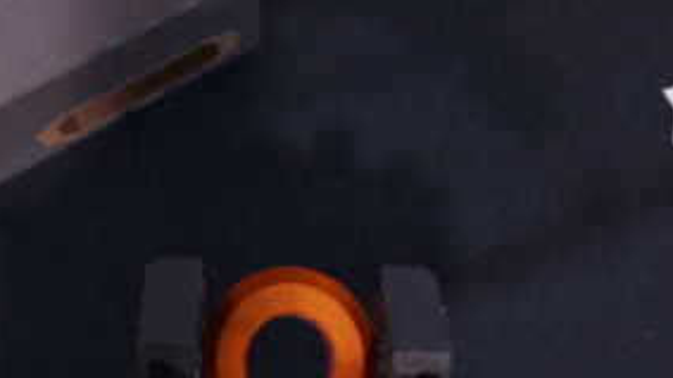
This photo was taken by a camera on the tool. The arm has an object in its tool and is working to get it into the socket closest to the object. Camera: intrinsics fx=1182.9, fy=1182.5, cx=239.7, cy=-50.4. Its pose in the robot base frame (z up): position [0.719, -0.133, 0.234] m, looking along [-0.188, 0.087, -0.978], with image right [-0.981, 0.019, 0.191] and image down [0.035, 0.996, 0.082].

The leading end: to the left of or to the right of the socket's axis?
right
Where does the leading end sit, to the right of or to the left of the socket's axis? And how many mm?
1 mm right
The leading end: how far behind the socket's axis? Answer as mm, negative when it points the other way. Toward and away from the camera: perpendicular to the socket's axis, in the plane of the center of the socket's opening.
3
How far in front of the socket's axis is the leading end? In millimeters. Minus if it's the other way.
-3
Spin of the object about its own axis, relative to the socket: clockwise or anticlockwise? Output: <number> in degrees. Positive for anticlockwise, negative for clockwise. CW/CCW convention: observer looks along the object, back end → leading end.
-2
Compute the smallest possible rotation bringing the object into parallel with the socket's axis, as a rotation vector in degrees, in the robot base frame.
[0, 0, 0]
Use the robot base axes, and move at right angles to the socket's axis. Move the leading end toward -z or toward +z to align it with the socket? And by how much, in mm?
2 mm +z
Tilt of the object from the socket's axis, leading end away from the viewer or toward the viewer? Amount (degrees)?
0°
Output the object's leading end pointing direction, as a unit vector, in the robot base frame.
[0.38, -0.82, -0.42]
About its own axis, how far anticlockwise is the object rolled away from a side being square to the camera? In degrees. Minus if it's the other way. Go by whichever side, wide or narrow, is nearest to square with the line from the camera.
-2
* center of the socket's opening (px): [140, 89]
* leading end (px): [246, 278]
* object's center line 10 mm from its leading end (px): [278, 340]
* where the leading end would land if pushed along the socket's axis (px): [147, 89]
